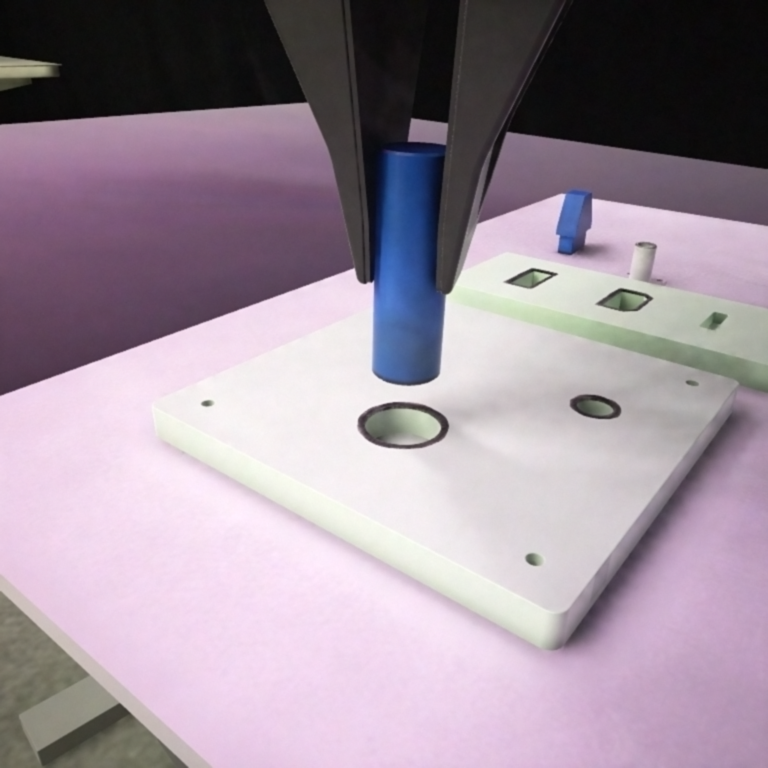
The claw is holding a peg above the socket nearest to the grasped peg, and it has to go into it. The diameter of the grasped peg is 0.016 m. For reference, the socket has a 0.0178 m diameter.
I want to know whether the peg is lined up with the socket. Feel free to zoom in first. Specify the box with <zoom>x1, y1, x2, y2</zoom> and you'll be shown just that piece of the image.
<zoom>180, 140, 580, 540</zoom>
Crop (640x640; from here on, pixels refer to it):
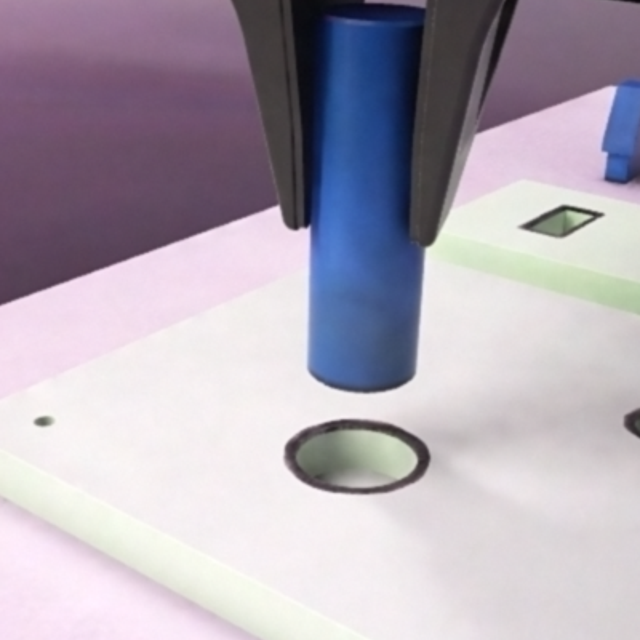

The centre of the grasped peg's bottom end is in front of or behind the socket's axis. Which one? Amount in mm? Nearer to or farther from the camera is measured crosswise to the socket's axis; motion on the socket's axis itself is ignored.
behind, 2.9 mm

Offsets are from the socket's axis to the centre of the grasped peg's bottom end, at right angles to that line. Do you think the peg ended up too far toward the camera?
No
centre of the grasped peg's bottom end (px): x=361, y=369
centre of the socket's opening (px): x=356, y=455
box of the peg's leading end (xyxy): [306, 347, 416, 395]
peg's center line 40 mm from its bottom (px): x=375, y=92
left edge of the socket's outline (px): x=295, y=453
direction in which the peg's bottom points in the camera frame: [-0.03, 0.89, 0.45]
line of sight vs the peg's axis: 64°
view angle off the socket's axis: 60°
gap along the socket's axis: 12.7 mm
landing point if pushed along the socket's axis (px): x=359, y=445
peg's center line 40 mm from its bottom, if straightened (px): x=370, y=92
